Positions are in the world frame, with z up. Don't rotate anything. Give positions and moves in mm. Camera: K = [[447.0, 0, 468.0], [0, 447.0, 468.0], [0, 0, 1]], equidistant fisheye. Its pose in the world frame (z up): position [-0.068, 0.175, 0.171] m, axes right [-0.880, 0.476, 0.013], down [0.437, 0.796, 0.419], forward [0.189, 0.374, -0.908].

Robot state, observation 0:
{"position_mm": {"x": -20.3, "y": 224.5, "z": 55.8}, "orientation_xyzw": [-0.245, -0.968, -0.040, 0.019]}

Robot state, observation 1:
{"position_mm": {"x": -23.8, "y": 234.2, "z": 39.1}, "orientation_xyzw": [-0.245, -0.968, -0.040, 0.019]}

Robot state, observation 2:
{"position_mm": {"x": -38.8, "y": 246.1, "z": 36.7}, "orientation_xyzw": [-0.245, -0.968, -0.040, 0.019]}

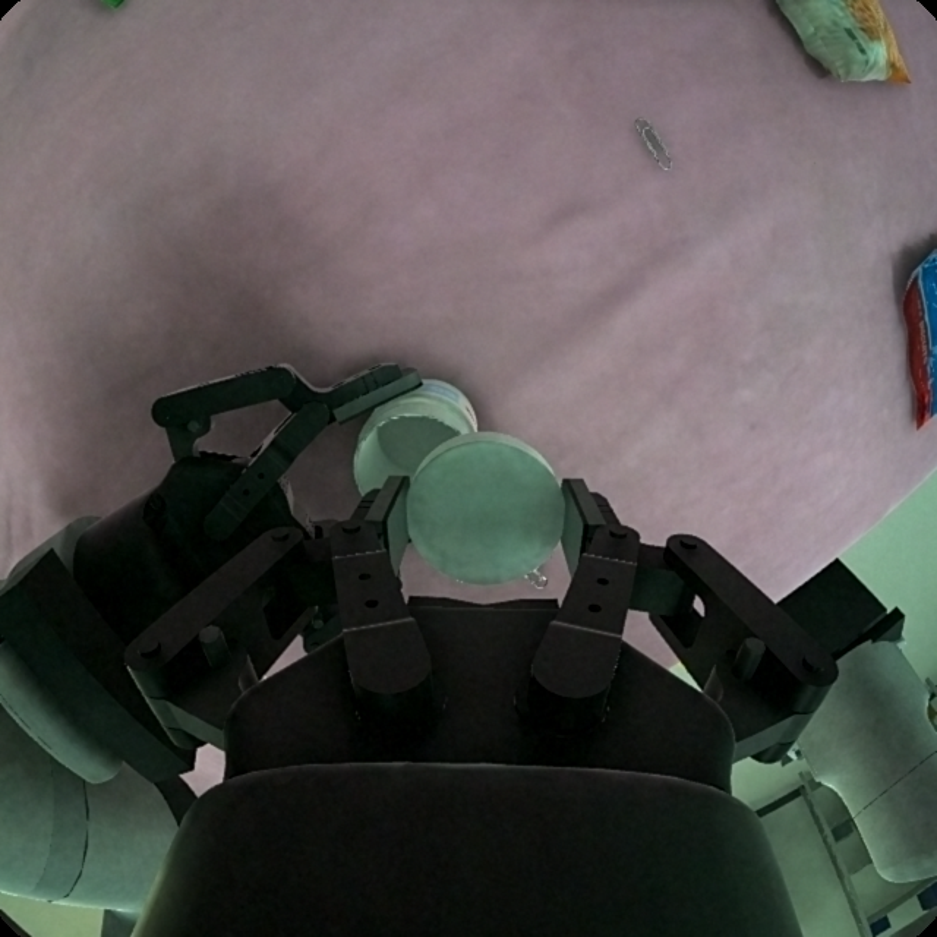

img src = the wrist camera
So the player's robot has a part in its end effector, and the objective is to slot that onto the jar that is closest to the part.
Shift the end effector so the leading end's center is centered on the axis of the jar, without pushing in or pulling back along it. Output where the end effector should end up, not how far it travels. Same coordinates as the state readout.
{"x": -20.2, "y": 225.4, "z": 36.7}
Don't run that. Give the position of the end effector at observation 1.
{"x": -23.8, "y": 234.2, "z": 39.1}
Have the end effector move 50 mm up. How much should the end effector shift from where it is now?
{"x": 0.0, "y": 0.0, "z": 50.0}
